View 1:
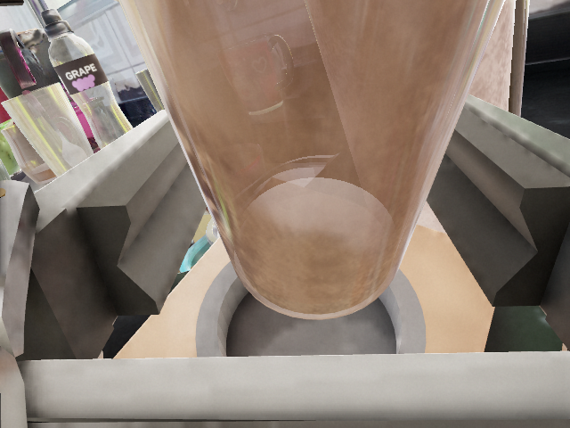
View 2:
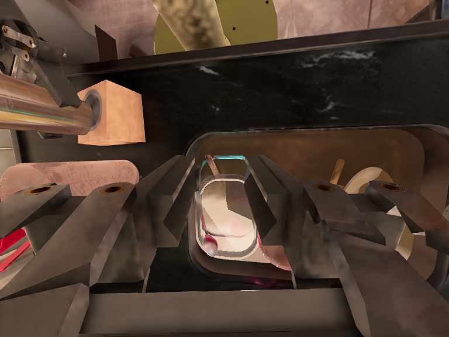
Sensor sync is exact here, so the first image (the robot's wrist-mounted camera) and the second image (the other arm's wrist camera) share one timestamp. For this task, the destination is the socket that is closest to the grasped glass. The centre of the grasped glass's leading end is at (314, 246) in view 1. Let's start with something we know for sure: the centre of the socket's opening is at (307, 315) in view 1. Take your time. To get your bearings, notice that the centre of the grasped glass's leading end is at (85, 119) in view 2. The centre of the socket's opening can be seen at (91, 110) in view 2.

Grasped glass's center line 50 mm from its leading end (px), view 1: (311, 104)
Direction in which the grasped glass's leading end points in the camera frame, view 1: [0.07, 0.67, 0.74]
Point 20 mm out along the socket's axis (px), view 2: (75, 106)
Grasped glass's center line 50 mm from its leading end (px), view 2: (38, 109)
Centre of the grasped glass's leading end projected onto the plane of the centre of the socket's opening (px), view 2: (93, 120)
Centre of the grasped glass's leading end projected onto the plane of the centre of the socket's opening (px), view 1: (315, 265)
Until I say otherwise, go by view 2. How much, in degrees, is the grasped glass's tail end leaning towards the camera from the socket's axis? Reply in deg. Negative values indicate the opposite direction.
-2
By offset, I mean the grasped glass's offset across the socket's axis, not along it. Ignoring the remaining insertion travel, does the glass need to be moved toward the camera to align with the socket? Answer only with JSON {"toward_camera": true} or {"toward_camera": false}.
{"toward_camera": false}
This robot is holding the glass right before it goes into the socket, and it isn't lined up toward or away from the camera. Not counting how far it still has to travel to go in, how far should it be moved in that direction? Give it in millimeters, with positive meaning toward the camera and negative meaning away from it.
-10.4 mm
